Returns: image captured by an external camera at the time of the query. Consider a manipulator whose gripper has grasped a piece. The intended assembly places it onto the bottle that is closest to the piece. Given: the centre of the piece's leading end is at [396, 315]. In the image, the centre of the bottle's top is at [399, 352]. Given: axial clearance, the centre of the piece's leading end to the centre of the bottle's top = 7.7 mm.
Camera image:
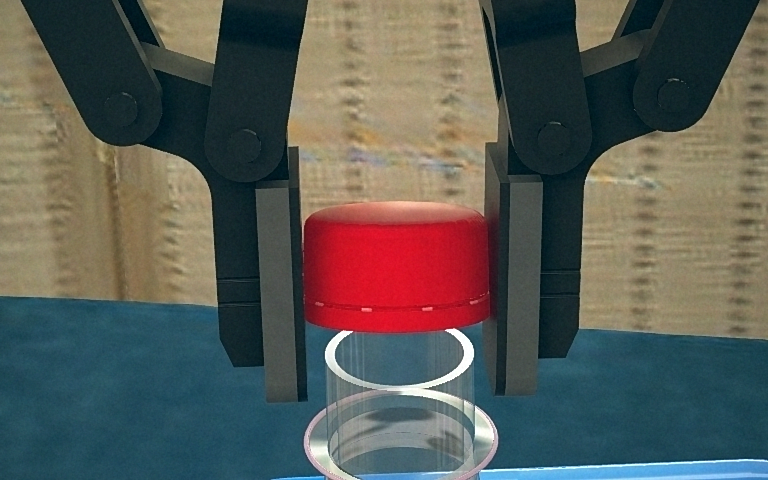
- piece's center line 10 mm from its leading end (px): [395, 254]
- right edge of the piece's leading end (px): [489, 314]
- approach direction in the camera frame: [0.02, 0.90, 0.44]
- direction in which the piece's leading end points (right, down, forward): [0.01, 0.99, 0.14]
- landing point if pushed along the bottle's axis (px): [397, 356]
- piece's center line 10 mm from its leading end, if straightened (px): [395, 260]
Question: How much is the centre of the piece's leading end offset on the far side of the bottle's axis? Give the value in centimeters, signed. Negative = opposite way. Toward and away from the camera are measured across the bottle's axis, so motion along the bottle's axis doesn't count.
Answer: -0.12
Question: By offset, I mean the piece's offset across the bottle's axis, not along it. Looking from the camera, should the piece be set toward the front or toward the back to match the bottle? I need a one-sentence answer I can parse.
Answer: It should be set toward the back.
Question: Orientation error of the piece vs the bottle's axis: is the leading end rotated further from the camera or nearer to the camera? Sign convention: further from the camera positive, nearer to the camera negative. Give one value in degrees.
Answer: -18
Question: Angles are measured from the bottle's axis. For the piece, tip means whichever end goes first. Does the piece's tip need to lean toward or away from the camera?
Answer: It needs to lean away from the camera.
